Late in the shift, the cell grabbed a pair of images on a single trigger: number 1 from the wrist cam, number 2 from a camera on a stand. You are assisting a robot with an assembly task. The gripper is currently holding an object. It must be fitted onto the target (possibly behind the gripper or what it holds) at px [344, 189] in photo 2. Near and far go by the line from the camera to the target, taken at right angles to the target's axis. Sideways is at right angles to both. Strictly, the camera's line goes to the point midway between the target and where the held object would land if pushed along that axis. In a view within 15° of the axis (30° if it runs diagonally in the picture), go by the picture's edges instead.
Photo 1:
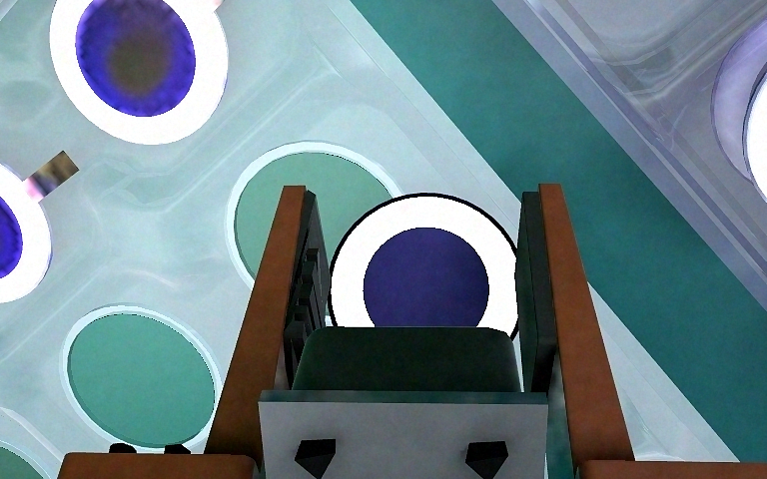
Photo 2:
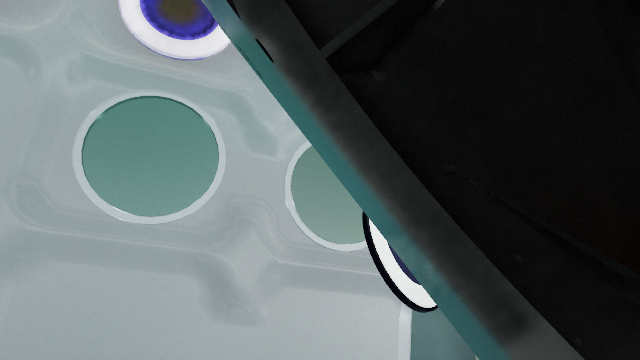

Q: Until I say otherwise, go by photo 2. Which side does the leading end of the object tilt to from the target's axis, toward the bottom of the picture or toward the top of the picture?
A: Down

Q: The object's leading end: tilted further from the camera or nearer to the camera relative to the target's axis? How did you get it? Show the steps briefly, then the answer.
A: If it were straight, the object would be seen about 31° from end-on
It's seen about 64° from end-on
Its back end leans 64 - 31 = 33° further from the camera, so its leading end points nearer to the camera
Answer: Nearer

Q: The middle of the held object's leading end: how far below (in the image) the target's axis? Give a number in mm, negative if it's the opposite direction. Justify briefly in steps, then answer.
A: Leading end at (402, 249), target at (344, 189)
Gap along the axis ≈ 14.8 mm
Pushed straight on, it lands at (382, 252)
Its miss has a component of 71.9 px toward the bottom of the picture
Scale that way ≈ 2.64 px/mm
Offset = 71.9 / 2.64 = 27.2 mm
Answer: +27.2

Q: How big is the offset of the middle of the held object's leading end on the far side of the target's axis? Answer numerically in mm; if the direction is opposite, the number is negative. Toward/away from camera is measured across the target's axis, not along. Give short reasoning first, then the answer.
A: Photo 2: leading end at (402, 249), target at (344, 189)
Photo 1: leading end at (425, 290), target at (318, 237)
Let g be the gap along the axis, d the offset away from photo 2's camera, and s the offset downward in photo 2
s ≈ 27.3 mm
In photo 2 it looks 7.0 mm out along the axis: 0.44 g + 0.88 d - 0.19 s = 7.0
In photo 1 it looks -3.0 mm out along the axis: 0.45 g - 0.88 d - 0.14 s = -3.0
Solving: g = 14.6 mm, d = 6.5 mm
Answer: +6.5
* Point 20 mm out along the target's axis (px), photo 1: (295, 272)
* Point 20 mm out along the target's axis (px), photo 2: (367, 176)
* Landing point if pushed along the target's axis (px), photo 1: (433, 262)

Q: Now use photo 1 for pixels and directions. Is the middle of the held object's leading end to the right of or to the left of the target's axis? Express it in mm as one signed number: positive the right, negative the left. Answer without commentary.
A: +27.3
